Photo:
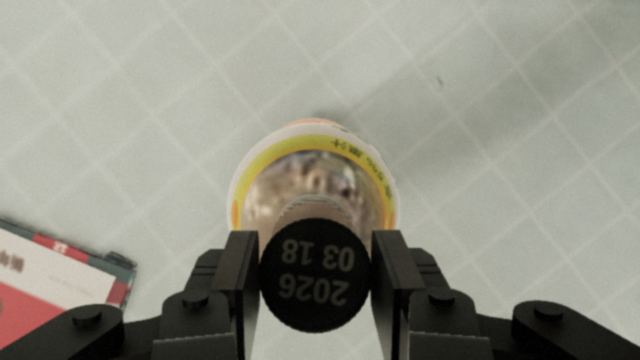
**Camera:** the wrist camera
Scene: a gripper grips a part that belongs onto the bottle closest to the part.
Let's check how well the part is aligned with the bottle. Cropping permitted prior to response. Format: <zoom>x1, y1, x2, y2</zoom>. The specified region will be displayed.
<zoom>200, 160, 400, 360</zoom>
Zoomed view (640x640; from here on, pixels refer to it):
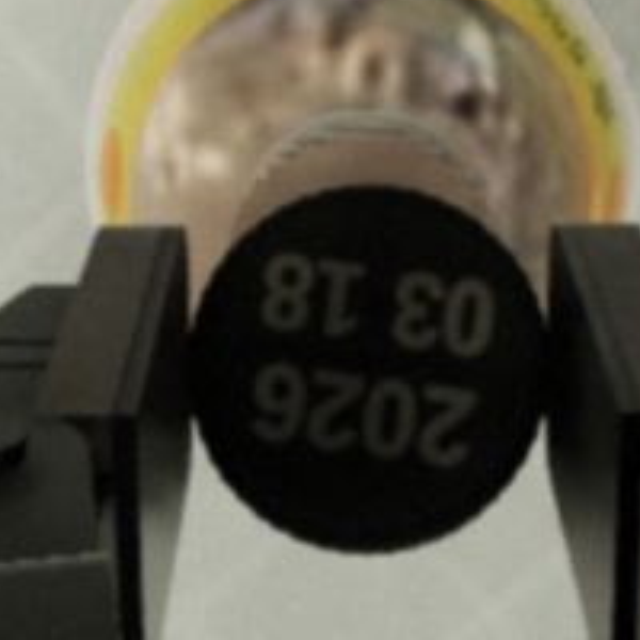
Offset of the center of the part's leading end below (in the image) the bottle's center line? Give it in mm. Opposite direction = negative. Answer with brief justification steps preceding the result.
Leading end at (368, 371), bottle at (364, 274)
Gap along the axis ≈ 9.9 mm
Pushed straight on, it lands at (367, 342)
Its miss has a component of 67.5 px toward the bottom of the picture
Scale that way ≈ 10.78 px/mm
Offset = 67.5 / 10.78 = 6.3 mm
=> +6.3
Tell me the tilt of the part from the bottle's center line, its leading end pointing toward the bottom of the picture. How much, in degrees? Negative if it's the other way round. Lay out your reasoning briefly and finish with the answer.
Leading end at (368, 371)
10 mm back along its center line: (369, 365)
If it were straight, that would be at (369, 404)
The difference has a component of 37.6 px toward the top of the picture
At about 12.05 px/mm, that's 37.6 / 12.05 = 3.1 mm
Its back end leans asin(3.1 / 10) = 18° that way, so its leading end points toward the bottom of the picture
=> +18
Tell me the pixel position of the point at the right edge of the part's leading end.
(545, 370)
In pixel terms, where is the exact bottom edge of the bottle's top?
(364, 409)
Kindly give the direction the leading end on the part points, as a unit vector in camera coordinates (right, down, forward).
[-0.02, 0.20, 0.98]
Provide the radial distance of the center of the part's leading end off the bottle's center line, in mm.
6.3 mm
